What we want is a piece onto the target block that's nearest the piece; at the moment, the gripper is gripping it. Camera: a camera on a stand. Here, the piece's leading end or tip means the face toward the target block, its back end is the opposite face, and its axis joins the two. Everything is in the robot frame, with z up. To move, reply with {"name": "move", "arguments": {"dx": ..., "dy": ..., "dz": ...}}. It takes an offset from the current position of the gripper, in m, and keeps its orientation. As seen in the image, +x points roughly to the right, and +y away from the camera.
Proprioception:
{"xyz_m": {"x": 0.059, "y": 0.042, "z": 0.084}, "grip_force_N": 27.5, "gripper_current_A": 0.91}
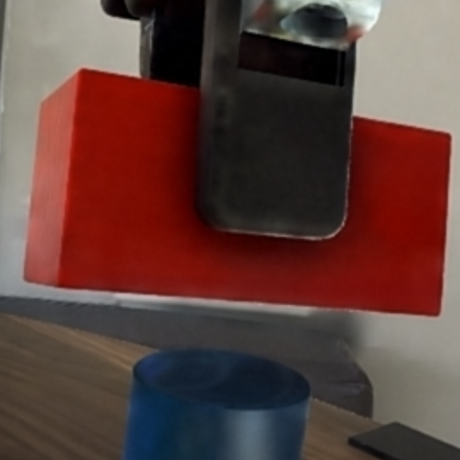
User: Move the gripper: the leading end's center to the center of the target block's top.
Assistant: {"name": "move", "arguments": {"dx": 0.000, "dy": 0.004, "dz": -0.014}}
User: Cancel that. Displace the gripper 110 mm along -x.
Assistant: {"name": "move", "arguments": {"dx": -0.110, "dy": 0.000, "dz": 0.000}}
